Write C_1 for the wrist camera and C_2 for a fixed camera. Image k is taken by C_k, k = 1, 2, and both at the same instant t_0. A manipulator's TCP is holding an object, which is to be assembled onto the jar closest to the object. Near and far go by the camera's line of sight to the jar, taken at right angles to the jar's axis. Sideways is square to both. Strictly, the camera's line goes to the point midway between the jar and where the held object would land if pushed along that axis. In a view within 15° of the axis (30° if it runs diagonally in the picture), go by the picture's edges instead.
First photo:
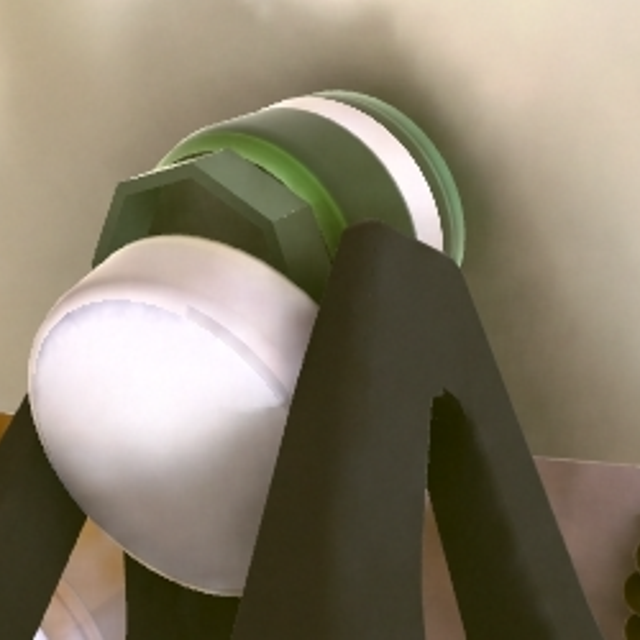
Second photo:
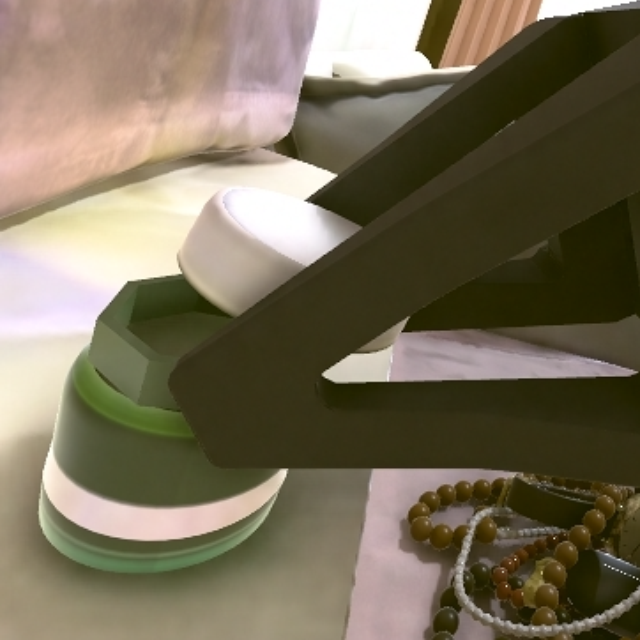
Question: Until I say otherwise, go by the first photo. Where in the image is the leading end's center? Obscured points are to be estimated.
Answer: (222, 389)

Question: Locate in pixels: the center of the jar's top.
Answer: (192, 295)

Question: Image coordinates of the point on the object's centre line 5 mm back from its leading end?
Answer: (193, 418)

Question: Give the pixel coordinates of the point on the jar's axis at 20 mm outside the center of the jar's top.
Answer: (42, 369)

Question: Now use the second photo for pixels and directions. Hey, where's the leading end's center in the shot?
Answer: (297, 292)

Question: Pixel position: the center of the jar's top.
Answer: (222, 316)

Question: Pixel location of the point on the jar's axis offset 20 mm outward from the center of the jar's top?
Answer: (260, 182)

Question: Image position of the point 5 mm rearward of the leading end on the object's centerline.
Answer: (313, 263)

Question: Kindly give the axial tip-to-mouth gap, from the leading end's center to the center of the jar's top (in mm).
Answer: 4

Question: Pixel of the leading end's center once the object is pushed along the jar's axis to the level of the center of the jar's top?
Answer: (290, 314)

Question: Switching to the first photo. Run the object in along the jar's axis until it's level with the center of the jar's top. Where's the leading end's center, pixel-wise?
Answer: (246, 374)

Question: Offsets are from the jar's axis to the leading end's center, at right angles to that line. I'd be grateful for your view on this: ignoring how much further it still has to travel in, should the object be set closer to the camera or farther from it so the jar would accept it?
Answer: farther

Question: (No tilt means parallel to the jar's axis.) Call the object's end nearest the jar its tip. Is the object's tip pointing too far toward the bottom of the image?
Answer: No
